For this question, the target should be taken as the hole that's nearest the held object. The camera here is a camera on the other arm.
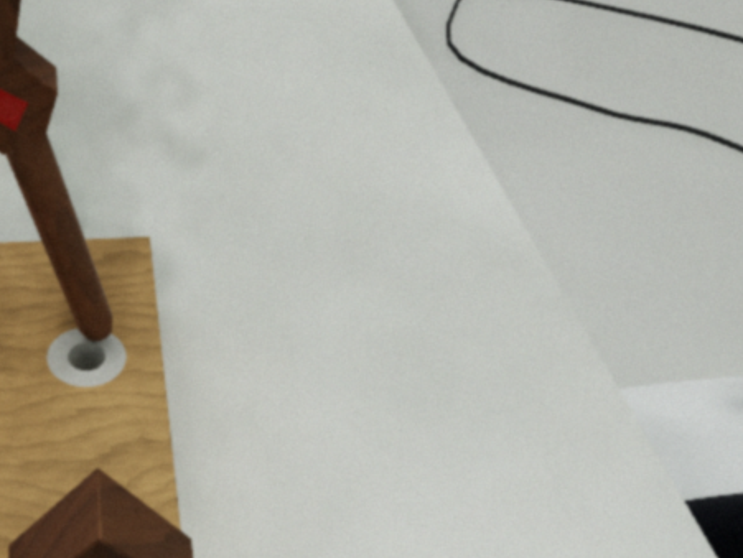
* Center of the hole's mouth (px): (86, 356)
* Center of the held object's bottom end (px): (98, 331)
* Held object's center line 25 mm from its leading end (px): (73, 266)
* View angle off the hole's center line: 44 degrees
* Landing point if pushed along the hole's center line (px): (99, 339)
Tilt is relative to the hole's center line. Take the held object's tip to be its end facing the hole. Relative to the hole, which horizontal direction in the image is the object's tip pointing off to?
Right
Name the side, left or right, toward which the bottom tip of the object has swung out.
right
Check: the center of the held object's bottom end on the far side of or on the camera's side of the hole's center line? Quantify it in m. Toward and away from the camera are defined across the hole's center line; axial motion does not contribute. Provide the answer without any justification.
0.0067 m to the far side
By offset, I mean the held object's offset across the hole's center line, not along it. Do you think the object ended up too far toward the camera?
No
